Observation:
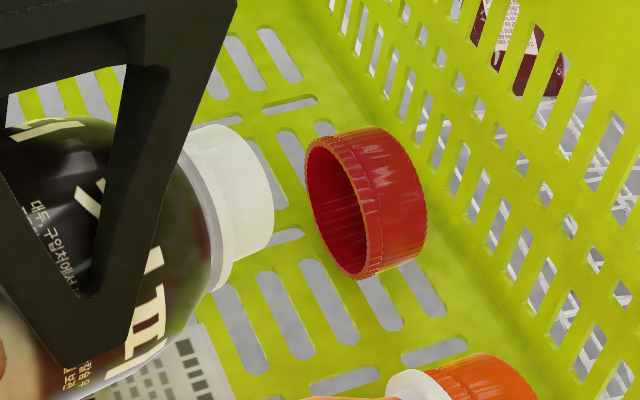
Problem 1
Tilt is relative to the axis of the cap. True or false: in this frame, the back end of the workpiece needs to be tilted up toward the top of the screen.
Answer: True

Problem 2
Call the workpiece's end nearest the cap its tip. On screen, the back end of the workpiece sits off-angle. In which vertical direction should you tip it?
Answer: Up

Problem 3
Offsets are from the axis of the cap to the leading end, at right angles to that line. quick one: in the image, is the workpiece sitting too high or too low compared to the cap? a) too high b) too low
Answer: a

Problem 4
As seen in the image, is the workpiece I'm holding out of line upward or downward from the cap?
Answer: upward

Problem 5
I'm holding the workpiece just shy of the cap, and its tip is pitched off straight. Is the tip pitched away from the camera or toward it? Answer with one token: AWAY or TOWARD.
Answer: AWAY

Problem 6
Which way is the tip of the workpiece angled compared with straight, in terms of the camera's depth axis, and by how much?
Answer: Away from the camera, 15.4°

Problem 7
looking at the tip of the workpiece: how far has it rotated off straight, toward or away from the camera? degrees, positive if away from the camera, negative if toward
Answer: +15.4°

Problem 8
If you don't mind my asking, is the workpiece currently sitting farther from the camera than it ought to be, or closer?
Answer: closer
